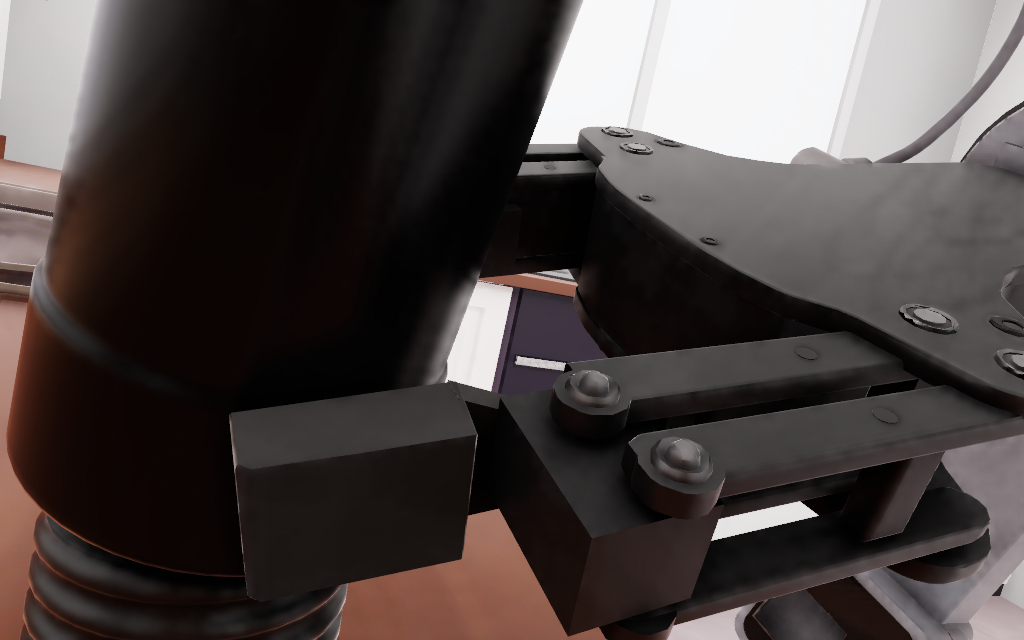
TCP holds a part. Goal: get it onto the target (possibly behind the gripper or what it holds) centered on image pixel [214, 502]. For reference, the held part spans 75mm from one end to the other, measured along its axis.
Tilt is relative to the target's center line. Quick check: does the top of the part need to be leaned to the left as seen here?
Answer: Yes.
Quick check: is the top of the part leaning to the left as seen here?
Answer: No.
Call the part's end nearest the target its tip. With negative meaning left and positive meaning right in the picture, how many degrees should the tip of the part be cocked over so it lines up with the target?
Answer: 5°
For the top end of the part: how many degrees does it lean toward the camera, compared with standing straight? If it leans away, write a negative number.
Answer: +15°
